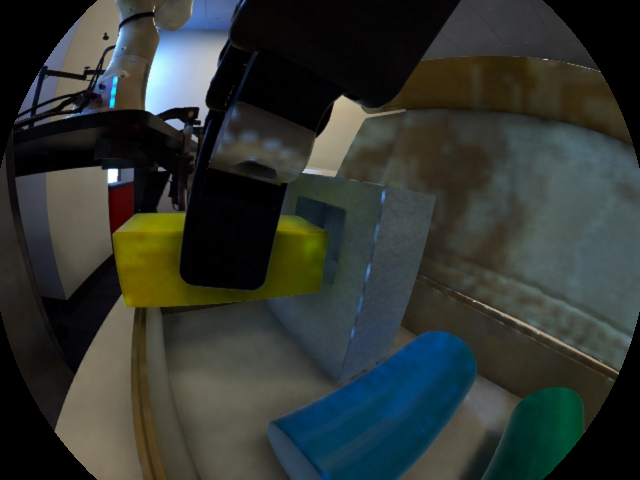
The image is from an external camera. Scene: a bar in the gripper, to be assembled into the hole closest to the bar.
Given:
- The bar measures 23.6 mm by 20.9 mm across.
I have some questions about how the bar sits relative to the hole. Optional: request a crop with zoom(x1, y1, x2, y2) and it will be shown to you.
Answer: zoom(50, 160, 370, 480)
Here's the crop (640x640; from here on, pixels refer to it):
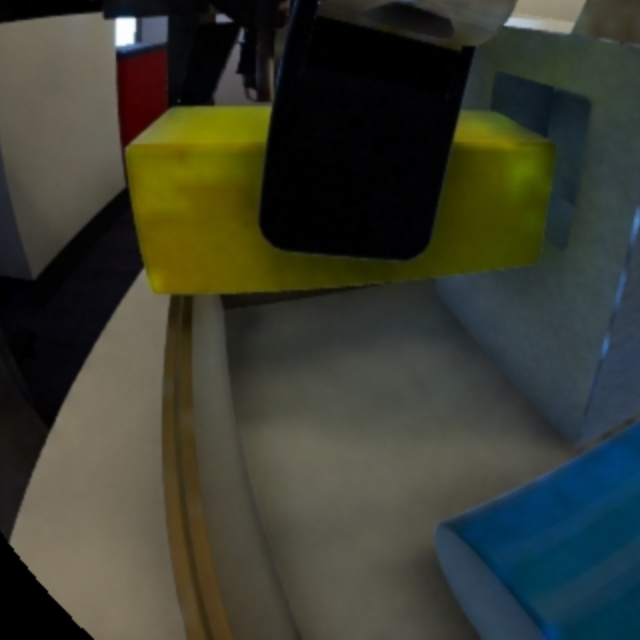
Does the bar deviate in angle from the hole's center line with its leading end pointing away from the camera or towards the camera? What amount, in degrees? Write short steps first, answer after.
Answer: If it were straight, the bar would be seen about 56° from end-on
It's seen about 62° from end-on
Its rear end leans 62 - 56 = 6° away from the camera, so its leading end points towards the camera
Final answer: 6° towards
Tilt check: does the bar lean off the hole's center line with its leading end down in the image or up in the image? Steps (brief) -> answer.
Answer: Leading end at (517, 182)
50 mm back along its center line: (217, 191)
If it were straight, that would be at (214, 210)
The difference has a component of 18.2 px up in the image
At about 7.12 px/mm, that's 18.2 / 7.12 = 2.6 mm
Its rear end leans asin(2.6 / 50) = 3° that way, so its leading end points down in the image
Final answer: Down
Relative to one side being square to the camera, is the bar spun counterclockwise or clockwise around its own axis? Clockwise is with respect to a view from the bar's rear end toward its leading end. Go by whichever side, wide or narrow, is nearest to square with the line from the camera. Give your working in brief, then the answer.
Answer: Across its leading end, its midline runs from (509, 235) to (525, 124)
Square to the camera, that would run from (519, 241) to (514, 123)
So it's rolled about 21° clockwise
Final answer: Clockwise
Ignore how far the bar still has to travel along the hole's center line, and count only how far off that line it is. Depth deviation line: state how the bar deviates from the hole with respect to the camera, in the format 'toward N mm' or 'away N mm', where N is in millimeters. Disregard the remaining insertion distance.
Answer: away 1.8 mm
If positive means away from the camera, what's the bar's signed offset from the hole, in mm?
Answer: +1.8 mm
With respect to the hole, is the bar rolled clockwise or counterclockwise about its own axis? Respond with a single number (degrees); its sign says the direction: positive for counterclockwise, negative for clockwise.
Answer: 0
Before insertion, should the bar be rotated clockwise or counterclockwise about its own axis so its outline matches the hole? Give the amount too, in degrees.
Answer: 0°
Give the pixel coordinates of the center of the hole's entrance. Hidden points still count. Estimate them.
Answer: (527, 153)
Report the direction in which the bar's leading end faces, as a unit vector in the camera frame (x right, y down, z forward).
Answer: [0.86, -0.01, 0.51]
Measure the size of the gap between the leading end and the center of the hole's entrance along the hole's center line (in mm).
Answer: 1.5
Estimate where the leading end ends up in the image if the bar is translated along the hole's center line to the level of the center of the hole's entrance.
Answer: (523, 181)
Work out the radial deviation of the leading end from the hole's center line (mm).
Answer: 5.2
